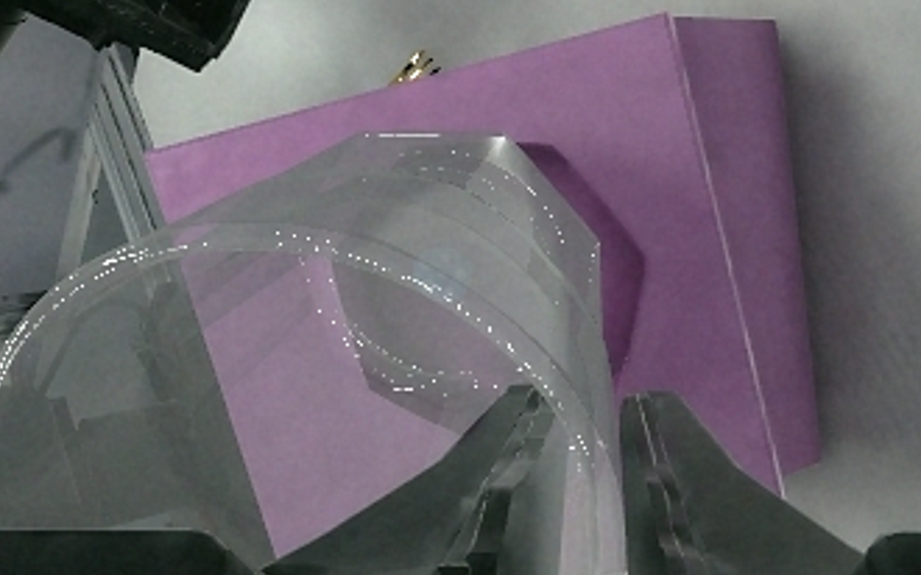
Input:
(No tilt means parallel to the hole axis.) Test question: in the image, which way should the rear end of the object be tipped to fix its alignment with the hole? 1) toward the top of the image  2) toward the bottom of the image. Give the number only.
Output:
1
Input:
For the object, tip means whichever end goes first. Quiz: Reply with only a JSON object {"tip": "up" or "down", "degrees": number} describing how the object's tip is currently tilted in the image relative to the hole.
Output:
{"tip": "up", "degrees": 10}
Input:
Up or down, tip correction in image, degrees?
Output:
Down 10°
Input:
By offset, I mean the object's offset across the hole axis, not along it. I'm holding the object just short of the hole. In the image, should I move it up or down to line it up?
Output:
down
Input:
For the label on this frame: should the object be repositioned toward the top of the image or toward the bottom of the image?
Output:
Bottom
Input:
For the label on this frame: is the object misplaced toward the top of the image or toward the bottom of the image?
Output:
Top
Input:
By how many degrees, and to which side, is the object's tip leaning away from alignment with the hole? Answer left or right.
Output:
2 degrees, left
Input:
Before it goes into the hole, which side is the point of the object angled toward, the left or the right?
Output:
It's angled toward the left.
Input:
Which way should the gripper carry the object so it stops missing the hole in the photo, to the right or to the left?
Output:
It should carry it to the right.
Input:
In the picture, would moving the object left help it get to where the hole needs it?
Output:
No
